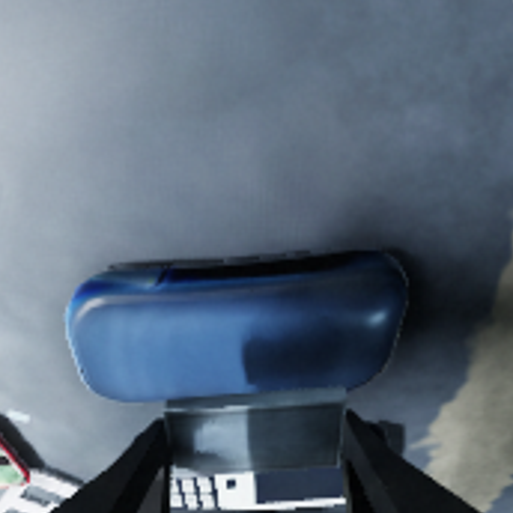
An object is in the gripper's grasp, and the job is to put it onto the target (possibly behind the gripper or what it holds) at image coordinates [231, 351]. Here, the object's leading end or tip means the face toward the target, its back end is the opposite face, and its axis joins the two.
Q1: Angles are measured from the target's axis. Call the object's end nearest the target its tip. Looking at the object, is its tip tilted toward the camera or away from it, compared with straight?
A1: away
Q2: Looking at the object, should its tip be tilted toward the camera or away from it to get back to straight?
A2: toward
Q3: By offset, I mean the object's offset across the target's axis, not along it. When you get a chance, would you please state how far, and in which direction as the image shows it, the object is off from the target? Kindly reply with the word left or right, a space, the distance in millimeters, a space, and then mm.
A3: right 7.2 mm
